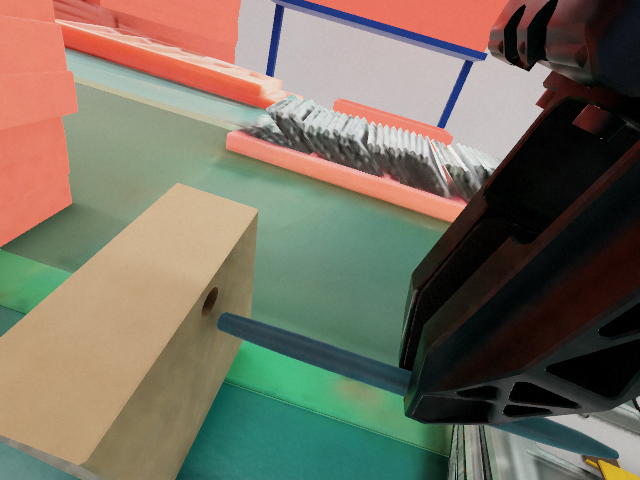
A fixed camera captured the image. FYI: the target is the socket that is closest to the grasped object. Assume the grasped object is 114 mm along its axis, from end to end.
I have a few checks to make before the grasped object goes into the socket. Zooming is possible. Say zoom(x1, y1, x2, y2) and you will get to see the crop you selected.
zoom(160, 240, 340, 420)
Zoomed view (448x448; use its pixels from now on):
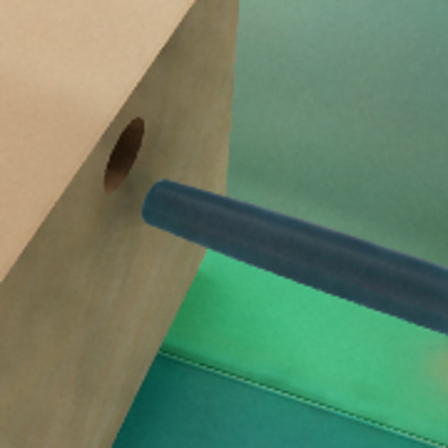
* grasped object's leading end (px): (147, 198)
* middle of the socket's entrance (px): (124, 154)
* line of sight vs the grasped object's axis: 77°
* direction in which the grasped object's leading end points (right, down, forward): [-0.95, -0.32, 0.02]
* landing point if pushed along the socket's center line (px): (125, 190)
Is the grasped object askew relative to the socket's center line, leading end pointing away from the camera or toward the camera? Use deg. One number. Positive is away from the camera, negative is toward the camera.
-2
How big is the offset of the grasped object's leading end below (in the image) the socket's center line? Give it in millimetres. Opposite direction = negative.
+3.5
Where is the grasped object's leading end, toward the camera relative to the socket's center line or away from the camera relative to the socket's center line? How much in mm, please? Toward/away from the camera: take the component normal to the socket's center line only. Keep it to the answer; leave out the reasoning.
away, 5.4 mm
